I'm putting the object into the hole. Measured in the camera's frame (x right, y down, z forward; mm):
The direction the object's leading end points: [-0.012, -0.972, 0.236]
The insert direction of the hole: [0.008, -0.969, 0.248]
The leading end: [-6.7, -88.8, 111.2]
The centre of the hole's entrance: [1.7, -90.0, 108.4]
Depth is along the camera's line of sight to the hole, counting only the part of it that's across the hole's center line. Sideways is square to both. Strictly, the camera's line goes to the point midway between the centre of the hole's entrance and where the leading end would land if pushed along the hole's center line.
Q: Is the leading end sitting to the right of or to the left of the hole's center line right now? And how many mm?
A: Left, 8 mm
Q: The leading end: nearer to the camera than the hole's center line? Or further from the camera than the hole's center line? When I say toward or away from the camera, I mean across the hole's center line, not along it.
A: Further
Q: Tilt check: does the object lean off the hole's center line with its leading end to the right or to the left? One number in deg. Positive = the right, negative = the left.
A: -1
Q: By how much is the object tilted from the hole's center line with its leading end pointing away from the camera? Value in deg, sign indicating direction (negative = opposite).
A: -1
